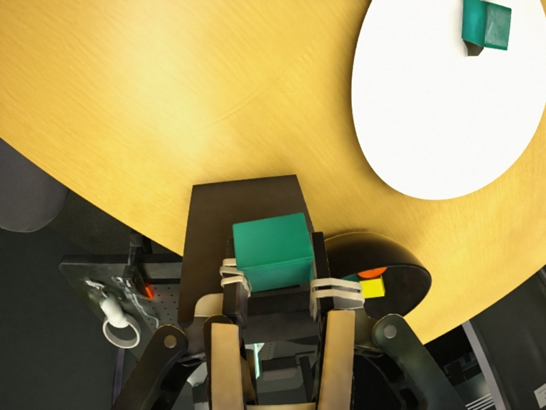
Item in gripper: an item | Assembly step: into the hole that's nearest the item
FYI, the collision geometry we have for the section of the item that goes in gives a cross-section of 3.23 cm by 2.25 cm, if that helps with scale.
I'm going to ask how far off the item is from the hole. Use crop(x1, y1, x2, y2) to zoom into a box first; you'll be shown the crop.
crop(190, 210, 350, 370)
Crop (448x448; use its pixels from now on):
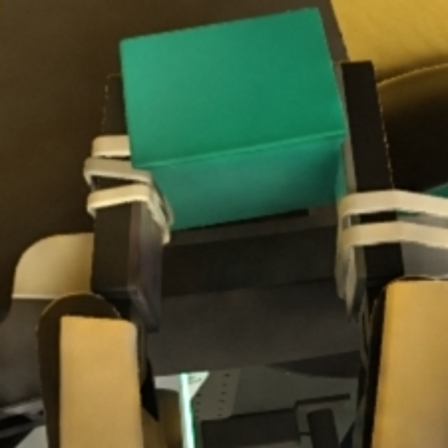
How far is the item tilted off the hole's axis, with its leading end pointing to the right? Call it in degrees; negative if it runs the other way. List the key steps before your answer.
Leading end at (242, 163)
30 mm back along its center line: (229, 96)
If it were straight, that would be at (239, 55)
The difference has a component of 11.3 px to the left
At about 6.33 px/mm, that's 11.3 / 6.33 = 1.8 mm
Its tail end leans asin(1.8 / 30) = 3° that way, so its leading end points to the right
So: 3
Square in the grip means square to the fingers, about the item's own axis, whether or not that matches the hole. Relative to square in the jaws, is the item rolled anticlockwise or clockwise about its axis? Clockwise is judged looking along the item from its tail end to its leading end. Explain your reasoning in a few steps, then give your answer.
Across its leading end, its midline runs from (159, 176) to (326, 148)
Square in the fingers, that would run from (158, 167) to (327, 157)
So it's rolled about 6° anticlockwise
So: anticlockwise
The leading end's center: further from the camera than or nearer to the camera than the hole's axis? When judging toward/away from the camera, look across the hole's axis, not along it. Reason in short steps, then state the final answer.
Leading end at (242, 163), hole at (231, 175)
Gap along the axis ≈ 6.9 mm
Pushed straight in, it lands at (243, 183)
Its miss has a component of 8.1 px nearer to the camera
Scale that way ≈ 4.16 px/mm
Offset = 8.1 / 4.16 = 1.9 mm
So: nearer
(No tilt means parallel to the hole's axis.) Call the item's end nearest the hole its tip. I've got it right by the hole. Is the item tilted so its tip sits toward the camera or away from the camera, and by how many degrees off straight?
Tip away from the camera, 15°
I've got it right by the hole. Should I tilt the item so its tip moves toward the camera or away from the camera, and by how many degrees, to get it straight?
Tip toward the camera, 15°
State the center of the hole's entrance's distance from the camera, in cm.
15.5 cm
